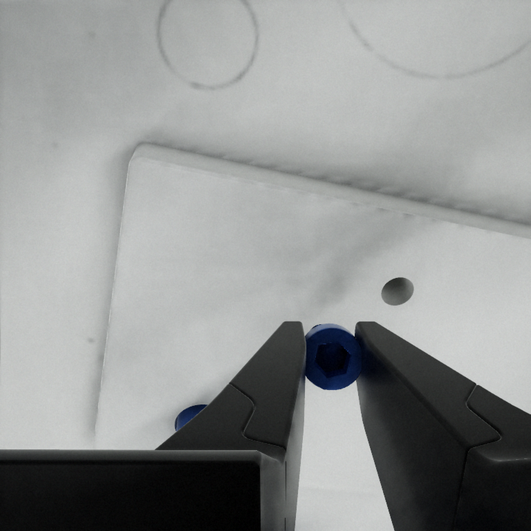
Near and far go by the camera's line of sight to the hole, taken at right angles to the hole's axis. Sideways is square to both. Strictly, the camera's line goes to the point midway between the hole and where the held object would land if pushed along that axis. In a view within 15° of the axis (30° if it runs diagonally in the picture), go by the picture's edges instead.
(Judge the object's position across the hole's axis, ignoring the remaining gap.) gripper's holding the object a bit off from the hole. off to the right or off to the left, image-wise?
to the left
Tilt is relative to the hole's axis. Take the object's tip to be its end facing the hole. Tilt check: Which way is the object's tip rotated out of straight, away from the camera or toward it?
The tip is rotated 30° away from the camera.
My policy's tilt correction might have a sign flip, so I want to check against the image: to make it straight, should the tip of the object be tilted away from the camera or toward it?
The tip should be tilted toward the camera.
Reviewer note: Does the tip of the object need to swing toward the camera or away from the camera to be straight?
The tip needs to swing 30° toward the camera.
